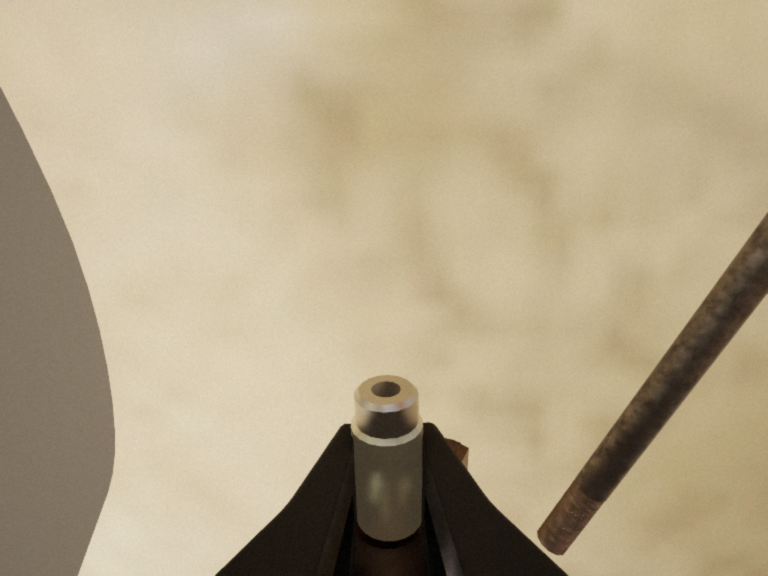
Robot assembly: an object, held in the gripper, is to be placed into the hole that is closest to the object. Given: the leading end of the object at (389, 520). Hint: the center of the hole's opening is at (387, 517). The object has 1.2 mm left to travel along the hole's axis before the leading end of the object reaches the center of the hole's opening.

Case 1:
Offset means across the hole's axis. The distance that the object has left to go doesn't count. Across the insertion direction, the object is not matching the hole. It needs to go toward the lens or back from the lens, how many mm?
Back from the lens, 2 mm.

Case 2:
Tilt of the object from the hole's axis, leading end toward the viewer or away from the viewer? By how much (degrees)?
0°

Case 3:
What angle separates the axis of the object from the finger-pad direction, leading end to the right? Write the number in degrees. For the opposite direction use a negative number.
1

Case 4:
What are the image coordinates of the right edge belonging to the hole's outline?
(425, 516)

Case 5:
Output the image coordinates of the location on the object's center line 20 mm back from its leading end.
(387, 446)

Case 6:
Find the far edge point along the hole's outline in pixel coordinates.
(387, 489)

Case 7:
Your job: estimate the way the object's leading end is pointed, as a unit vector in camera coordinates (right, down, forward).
[0.03, 0.94, 0.34]

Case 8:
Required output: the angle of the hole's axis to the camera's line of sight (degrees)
44

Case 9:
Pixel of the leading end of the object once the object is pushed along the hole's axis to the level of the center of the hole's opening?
(389, 524)
